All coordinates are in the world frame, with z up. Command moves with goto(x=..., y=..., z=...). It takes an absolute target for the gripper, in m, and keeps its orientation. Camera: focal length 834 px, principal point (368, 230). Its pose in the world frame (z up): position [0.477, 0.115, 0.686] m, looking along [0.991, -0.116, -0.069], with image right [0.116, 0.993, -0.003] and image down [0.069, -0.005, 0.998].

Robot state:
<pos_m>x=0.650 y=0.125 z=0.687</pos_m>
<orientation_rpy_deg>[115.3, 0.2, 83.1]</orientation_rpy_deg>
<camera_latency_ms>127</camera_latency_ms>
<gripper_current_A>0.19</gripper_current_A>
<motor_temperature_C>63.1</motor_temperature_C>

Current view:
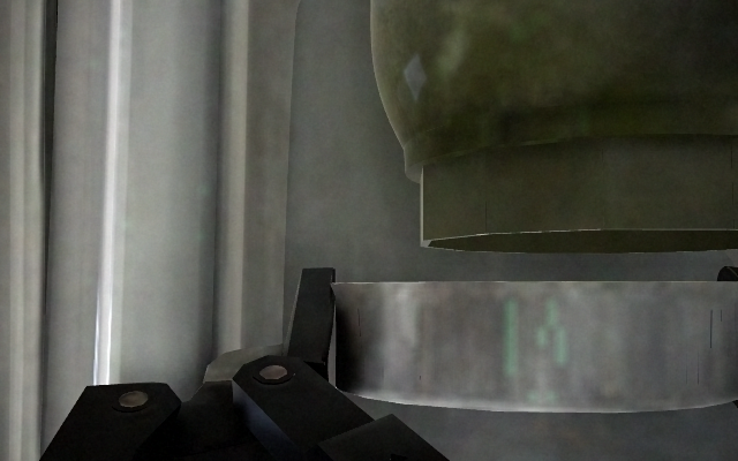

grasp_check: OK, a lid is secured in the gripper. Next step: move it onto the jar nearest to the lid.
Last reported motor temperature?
63.1 C
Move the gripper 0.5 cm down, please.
goto(x=0.650, y=0.125, z=0.682)
